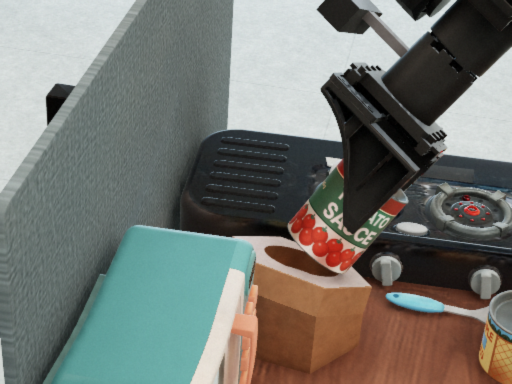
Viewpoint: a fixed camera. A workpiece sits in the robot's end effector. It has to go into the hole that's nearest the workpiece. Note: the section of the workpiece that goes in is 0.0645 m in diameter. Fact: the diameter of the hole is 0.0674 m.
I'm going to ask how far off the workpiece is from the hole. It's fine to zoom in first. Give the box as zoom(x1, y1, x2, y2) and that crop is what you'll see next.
zoom(220, 190, 400, 370)
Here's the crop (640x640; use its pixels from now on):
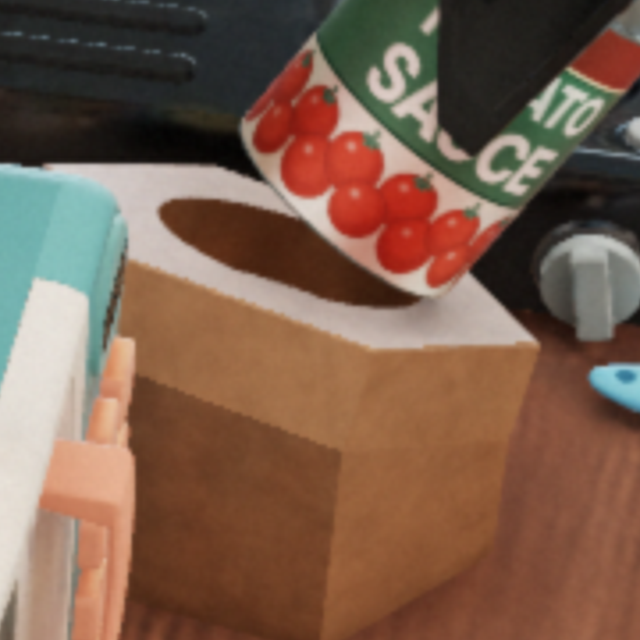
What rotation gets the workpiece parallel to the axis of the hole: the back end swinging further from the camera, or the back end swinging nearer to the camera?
further
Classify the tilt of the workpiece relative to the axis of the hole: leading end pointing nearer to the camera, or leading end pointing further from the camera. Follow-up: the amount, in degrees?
further, 4°
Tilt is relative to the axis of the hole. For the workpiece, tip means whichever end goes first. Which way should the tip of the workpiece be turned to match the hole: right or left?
Right
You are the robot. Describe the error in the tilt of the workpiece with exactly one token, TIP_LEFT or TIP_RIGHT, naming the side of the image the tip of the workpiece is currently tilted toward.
TIP_LEFT
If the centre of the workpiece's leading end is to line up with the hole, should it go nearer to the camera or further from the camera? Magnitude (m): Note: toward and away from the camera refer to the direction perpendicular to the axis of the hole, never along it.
Can't tell exactly from this view: probably between 0.0030 m nearer and 0.0120 m further. A closer look or another angle would help.
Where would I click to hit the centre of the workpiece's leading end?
(343, 207)
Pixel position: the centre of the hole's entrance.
(290, 251)
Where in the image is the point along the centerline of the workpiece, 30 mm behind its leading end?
(422, 115)
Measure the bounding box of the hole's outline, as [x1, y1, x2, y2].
[157, 197, 422, 308]
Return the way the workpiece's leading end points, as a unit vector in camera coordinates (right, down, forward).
[-0.61, 0.74, 0.27]
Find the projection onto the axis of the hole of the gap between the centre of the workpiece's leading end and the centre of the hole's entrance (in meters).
0.0154 m
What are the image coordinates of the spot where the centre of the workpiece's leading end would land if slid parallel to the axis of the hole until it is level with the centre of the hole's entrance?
(324, 266)
